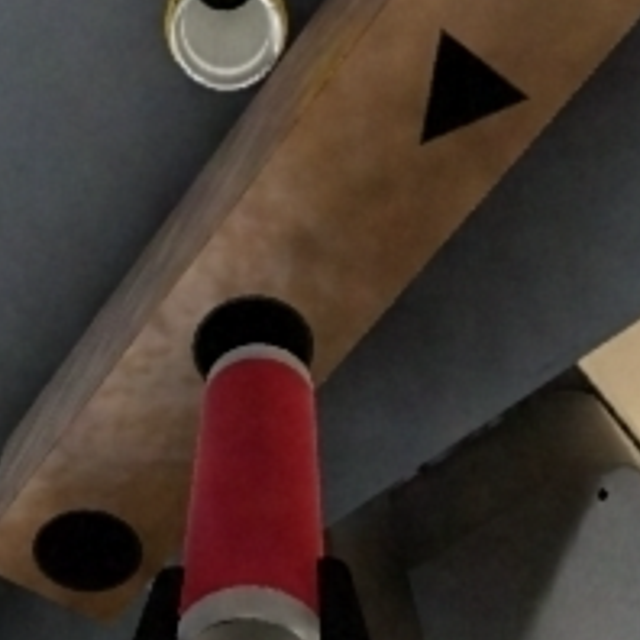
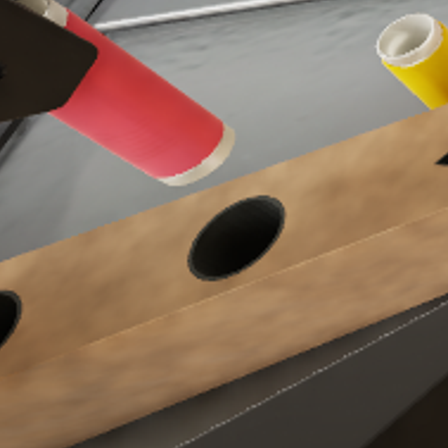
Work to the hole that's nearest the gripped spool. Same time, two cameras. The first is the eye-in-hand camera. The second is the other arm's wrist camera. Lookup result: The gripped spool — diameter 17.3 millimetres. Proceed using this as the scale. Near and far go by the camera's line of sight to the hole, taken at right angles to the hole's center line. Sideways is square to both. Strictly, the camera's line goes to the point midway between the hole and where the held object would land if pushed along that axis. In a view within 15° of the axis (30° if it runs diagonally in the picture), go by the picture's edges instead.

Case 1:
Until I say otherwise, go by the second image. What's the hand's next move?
Tilt the gripped spool's back end 3° closer to the camera, pivoting on its leading end. Shift the gripped spool 10 mm down in the image. Then slide it straight in.
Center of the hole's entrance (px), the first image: (253, 349)
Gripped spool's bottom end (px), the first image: (259, 388)
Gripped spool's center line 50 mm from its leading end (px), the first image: (250, 620)
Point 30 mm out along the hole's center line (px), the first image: (258, 440)
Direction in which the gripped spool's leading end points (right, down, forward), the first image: [0.01, -0.48, 0.88]
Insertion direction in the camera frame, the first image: [-0.05, -0.48, 0.88]
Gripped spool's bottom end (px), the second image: (199, 155)
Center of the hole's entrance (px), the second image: (237, 236)
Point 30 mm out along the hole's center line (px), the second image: (157, 190)
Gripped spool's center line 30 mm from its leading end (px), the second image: (106, 94)
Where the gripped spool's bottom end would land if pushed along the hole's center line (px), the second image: (274, 204)
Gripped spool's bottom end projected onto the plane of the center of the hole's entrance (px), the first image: (253, 301)
